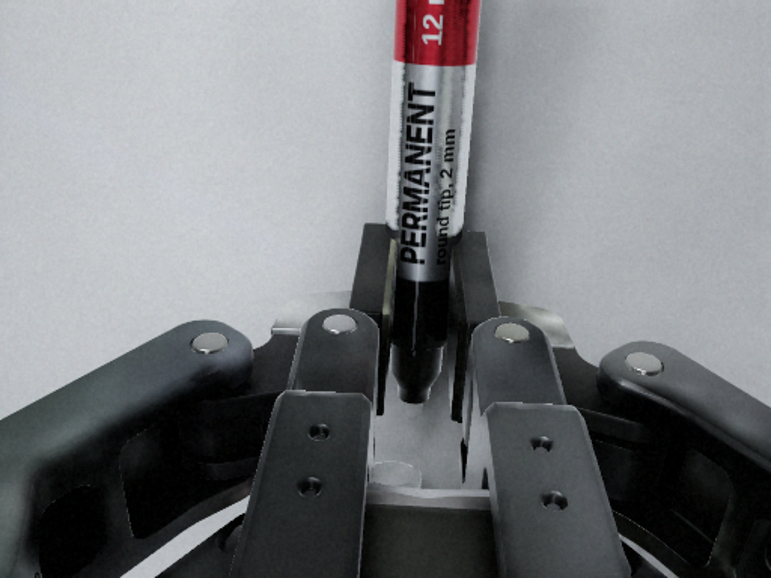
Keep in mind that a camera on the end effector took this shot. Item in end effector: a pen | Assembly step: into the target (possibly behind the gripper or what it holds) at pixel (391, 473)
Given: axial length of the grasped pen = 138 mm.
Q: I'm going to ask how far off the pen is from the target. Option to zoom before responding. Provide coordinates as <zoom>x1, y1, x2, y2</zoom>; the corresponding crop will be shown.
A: <zoom>300, 280, 540, 520</zoom>
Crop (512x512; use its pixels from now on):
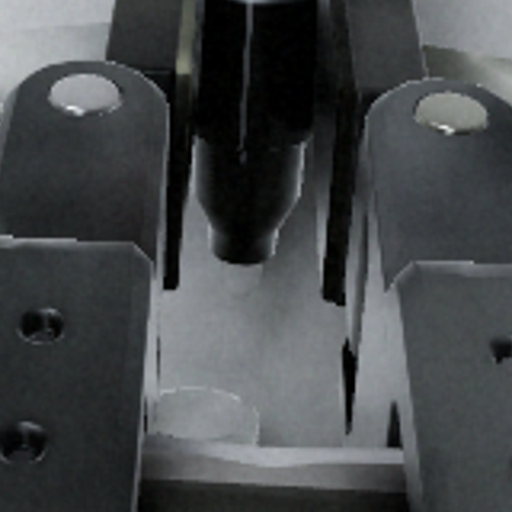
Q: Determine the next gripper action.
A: Swing the pen's back end 11° farther from the camera, pivoting on its leading end. Shift the pen 0.0042 m left. Then push it straight in.
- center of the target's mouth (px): (195, 413)
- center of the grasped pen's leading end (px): (239, 297)
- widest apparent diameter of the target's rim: 108 px
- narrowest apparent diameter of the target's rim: 49 px
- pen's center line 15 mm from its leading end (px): (246, 170)
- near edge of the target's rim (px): (194, 439)
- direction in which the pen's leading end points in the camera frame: [-0.04, 0.92, 0.40]
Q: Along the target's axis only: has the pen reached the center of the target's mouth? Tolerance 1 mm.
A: no
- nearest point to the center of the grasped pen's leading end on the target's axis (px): (198, 296)
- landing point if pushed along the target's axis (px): (235, 415)
